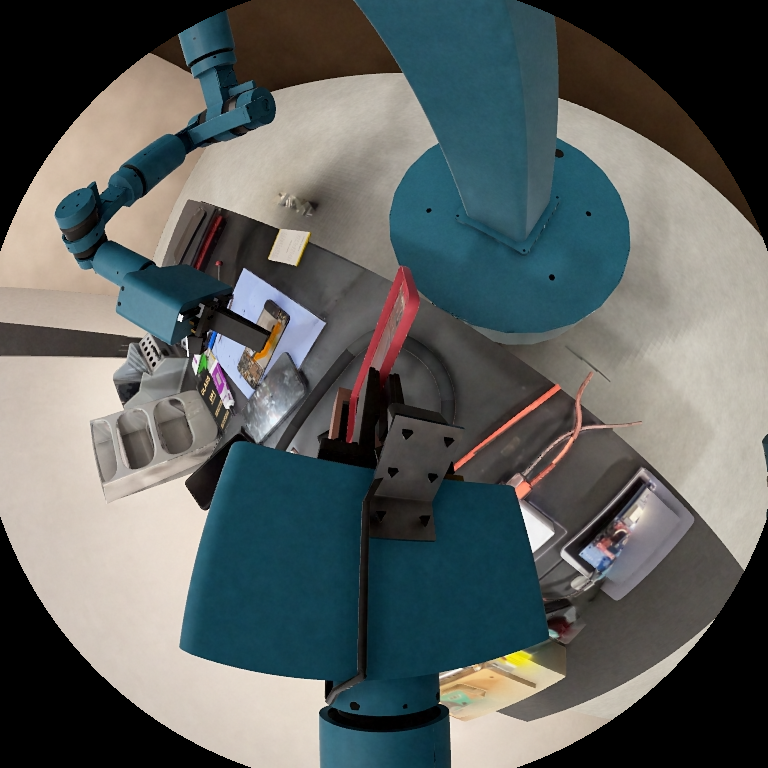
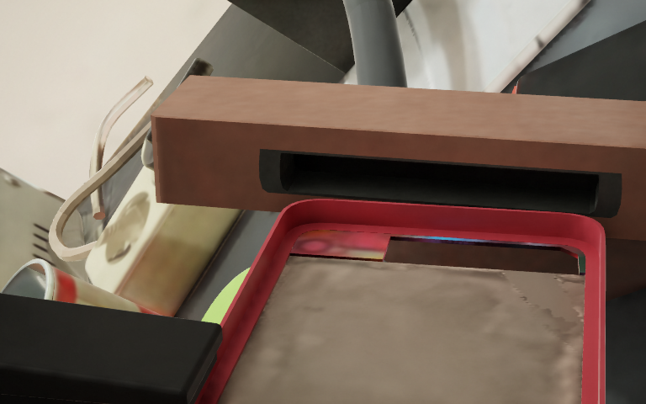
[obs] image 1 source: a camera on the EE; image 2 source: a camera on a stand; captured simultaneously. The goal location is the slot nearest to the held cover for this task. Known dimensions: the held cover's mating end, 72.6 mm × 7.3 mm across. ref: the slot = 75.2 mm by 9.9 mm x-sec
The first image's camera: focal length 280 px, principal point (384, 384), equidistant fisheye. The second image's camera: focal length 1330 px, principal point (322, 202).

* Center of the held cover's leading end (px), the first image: (351, 423)
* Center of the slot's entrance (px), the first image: (344, 431)
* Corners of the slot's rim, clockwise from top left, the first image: (343, 403), (351, 405), (346, 465), (335, 462)
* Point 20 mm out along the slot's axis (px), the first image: (348, 419)
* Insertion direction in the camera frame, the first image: [-0.31, 0.71, 0.63]
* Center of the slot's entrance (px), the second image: (435, 183)
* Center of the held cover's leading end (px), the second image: (443, 219)
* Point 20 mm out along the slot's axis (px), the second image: (423, 216)
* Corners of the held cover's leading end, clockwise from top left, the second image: (307, 197), (585, 213), (583, 242), (308, 225)
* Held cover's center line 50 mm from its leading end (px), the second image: (415, 324)
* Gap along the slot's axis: 10 mm
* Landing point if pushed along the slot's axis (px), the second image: (449, 201)
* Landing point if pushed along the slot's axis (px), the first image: (348, 430)
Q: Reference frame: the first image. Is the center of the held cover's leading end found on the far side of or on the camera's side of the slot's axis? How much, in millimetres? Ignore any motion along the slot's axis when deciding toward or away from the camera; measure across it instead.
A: Far side, 4 mm
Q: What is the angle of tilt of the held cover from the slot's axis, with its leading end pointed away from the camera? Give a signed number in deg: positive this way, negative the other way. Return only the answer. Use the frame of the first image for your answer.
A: -1
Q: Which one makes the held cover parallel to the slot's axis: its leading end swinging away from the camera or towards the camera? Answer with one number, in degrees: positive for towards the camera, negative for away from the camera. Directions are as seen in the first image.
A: -1
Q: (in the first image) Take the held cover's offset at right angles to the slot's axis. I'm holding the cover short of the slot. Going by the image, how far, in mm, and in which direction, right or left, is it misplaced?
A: 4 mm, right
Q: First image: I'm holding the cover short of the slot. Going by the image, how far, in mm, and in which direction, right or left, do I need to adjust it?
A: 4 mm, left
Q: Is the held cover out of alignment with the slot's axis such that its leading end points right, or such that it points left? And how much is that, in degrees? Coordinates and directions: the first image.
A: Left, 1°
